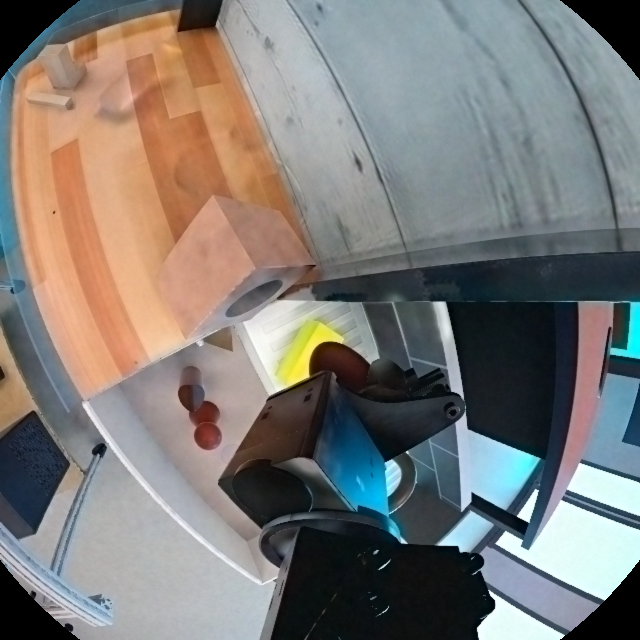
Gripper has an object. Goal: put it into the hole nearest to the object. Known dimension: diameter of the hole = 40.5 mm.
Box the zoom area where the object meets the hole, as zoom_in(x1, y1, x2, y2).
zoom_in(180, 190, 380, 390)
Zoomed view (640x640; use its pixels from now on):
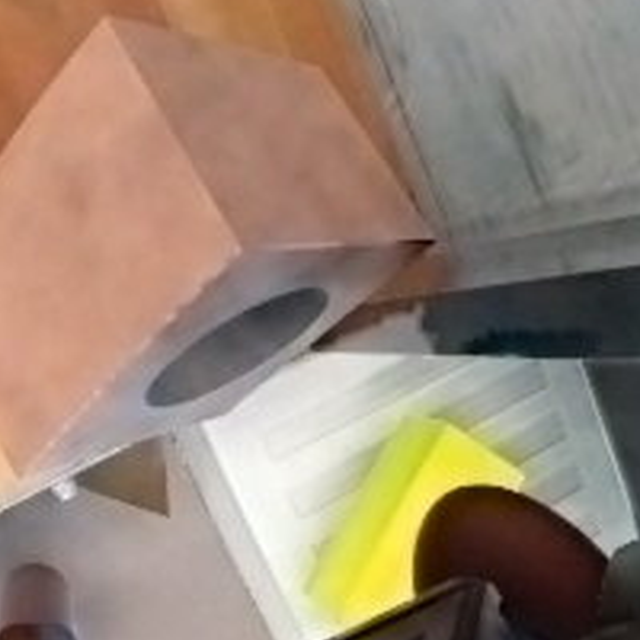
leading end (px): (445, 493)
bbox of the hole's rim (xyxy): [145, 287, 329, 407]
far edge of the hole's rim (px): (255, 368)
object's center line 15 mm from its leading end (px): (488, 562)
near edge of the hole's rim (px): (217, 326)
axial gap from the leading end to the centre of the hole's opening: 43.5 mm
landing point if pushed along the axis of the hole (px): (322, 297)
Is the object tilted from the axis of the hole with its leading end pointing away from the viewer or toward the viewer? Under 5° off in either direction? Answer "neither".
neither
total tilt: 3°
